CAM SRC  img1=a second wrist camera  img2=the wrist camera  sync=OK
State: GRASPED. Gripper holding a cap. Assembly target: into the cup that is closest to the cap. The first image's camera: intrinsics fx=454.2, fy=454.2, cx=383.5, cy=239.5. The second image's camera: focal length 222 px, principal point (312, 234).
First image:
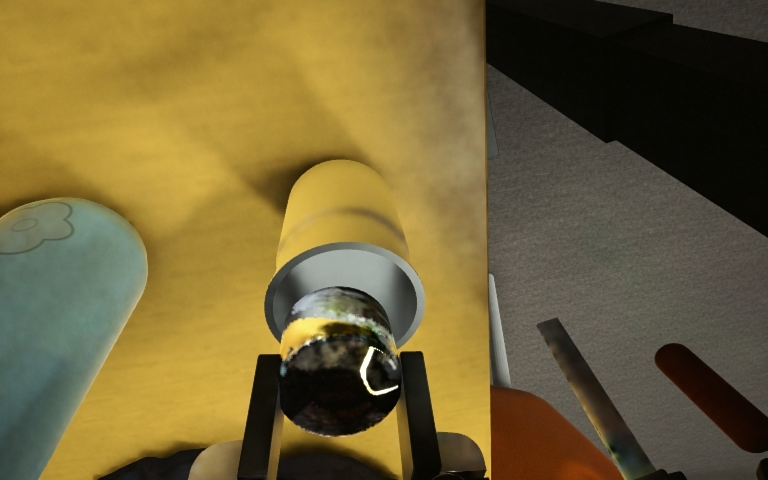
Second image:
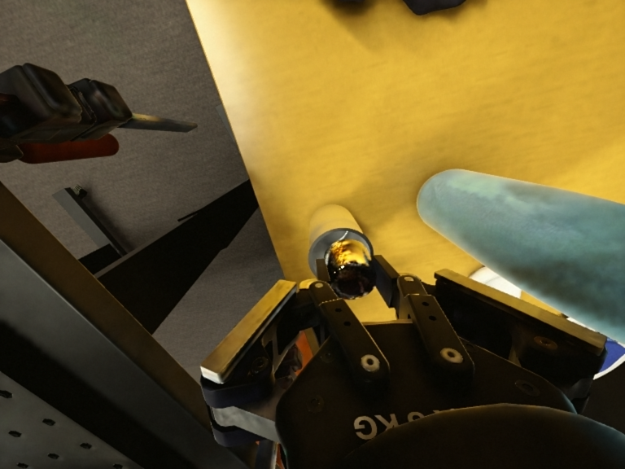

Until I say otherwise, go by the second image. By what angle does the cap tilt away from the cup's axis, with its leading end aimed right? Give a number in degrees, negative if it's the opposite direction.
+3
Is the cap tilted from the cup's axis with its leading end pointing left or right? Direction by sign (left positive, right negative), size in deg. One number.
-3
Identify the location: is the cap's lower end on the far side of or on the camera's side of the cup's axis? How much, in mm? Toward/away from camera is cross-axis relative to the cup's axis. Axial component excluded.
3.5 mm to the camera's side
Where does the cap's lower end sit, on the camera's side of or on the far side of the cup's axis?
camera's side
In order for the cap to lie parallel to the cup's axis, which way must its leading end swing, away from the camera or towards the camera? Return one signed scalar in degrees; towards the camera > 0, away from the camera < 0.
-8
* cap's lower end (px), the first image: (337, 332)
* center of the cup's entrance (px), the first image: (346, 308)
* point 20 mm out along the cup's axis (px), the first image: (348, 348)
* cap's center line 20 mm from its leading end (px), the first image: (339, 369)
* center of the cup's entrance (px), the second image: (340, 257)
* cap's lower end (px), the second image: (346, 257)
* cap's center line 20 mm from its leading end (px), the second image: (349, 273)
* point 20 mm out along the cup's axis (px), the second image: (344, 270)
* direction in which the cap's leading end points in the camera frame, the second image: [-0.01, -0.53, 0.85]
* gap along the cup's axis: 7.7 mm
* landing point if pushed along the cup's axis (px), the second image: (344, 253)
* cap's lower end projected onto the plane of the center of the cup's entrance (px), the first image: (336, 317)
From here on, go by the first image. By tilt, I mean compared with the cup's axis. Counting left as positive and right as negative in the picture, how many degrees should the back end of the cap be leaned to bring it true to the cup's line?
2°
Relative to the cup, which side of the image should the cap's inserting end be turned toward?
Right
